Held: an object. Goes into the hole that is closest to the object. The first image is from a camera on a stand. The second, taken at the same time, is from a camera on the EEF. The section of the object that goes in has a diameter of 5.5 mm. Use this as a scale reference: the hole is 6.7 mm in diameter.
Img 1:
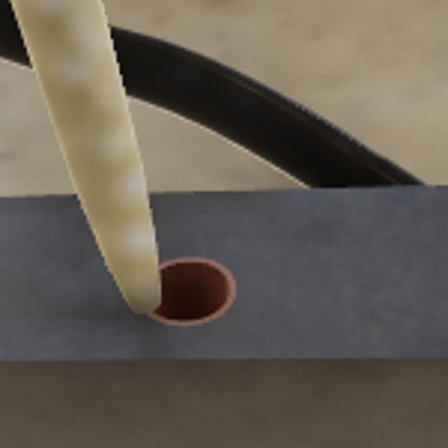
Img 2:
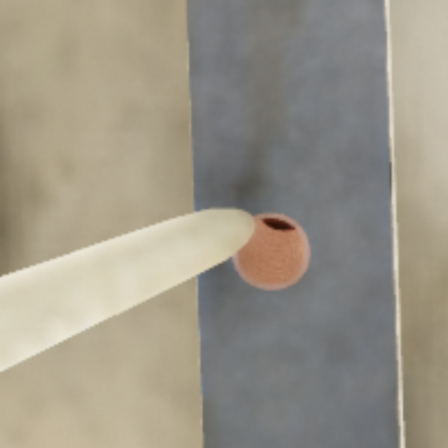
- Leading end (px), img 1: (146, 305)
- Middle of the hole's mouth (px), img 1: (187, 291)
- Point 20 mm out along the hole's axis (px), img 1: (167, 89)
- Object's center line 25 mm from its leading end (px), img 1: (78, 78)
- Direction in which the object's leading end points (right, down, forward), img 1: [0.23, 0.54, 0.81]
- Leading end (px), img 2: (243, 224)
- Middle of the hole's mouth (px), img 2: (270, 251)
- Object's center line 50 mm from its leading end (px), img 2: (127, 267)
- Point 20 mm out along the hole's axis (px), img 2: (260, 287)
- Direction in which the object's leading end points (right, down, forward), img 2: [0.33, 0.02, 0.94]
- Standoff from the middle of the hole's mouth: 0.9 mm
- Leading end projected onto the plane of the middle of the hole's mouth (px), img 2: (244, 222)
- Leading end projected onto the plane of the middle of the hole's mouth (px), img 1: (147, 314)
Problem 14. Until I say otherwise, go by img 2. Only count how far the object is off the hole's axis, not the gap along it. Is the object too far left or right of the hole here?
left
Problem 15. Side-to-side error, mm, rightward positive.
-2.7 mm
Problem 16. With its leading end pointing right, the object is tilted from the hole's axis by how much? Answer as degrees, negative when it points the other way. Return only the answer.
7.9
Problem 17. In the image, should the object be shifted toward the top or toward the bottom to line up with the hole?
Toward the bottom
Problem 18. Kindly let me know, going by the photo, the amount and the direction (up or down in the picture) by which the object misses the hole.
Up, 2.9 mm
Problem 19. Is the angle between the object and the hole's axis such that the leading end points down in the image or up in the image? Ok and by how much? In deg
Down, 4.6°
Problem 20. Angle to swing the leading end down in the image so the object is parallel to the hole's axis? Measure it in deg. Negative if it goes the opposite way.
-4.6
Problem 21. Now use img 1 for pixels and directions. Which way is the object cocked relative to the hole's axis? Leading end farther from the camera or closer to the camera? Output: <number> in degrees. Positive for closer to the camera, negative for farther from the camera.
-6.9
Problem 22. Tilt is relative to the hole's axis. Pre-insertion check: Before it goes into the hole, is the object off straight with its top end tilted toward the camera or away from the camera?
Its top end is tilted 6.9° toward the camera.
